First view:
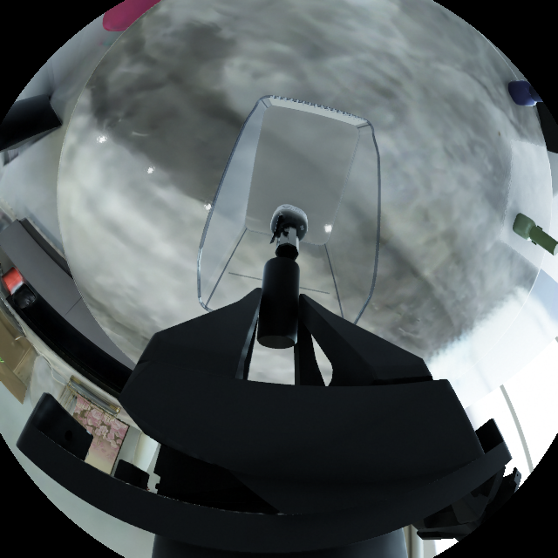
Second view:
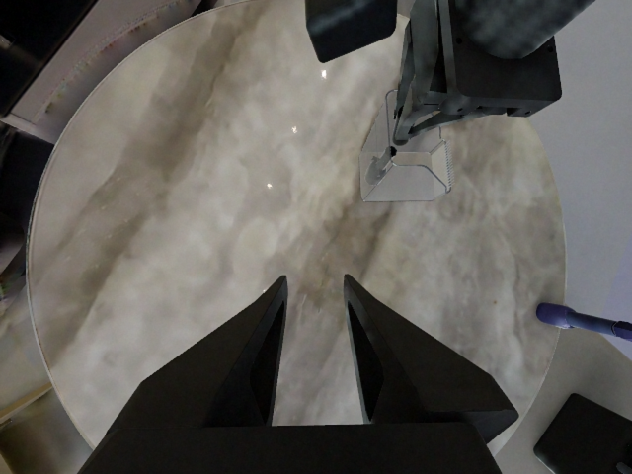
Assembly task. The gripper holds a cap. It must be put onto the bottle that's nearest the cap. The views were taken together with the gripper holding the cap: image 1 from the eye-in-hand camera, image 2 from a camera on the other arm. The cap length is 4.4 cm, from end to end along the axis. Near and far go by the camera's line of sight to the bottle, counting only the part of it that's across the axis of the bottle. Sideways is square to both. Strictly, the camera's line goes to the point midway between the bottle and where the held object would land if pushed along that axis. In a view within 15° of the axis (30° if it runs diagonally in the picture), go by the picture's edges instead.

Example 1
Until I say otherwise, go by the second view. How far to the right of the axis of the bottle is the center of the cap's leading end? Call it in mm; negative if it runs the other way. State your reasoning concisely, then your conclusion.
Leading end at [401, 137], bottle at [390, 151]
Gap along the axis ≈ 24.6 mm
Pushed straight on, it lands at [392, 149]
Its miss has a component of 0.2 px right
Scale that way ≈ 0.76 px/mm
Offset = 0.2 / 0.76 = 0.3 mm
Final answer: +0.3
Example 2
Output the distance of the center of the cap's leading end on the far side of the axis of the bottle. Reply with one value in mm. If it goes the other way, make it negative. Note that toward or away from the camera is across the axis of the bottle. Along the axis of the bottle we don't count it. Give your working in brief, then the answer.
The second view: leading end at [401, 137], bottle at [390, 151]
The first view: leading end at [281, 269], bottle at [286, 253]
Let g be the gap along the axis, d the offset away from the second view's camera, and s the offset to the right in the second view
s ≈ 0.2 mm
In the second view it looks 17.4 mm out along the axis: 0.6 g + 0.8 d = 17.4
In the first view it looks 9.1 mm out along the axis: 0.46 g - 0.63 d - 0.63 s = 9.1
Solving: g = 24.6 mm, d = 3.3 mm
Final answer: +3.3
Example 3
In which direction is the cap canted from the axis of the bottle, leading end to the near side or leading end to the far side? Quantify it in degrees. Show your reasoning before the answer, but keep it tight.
Leading end at [401, 137]
10 mm back along its center line: [402, 132]
If it were straight, that would be at [405, 131]
The difference has a component of 1.9 px to the near side
At about 0.81 px/mm, that's 1.9 / 0.81 = 2.3 mm
Its back end leans asin(2.3 / 10) = 13° that way, so its leading end points to the far side
Final answer: far side, 13°
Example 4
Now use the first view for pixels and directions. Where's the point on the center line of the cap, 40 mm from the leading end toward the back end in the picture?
[277, 334]
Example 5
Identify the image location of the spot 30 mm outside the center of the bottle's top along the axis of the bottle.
[284, 278]
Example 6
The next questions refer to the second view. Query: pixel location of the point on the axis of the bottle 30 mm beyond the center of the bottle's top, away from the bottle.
[401, 136]
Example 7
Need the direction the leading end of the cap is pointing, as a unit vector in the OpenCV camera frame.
[0.29, 0.04, 0.95]
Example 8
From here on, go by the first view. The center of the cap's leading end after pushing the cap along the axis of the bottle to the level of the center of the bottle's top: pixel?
[283, 249]
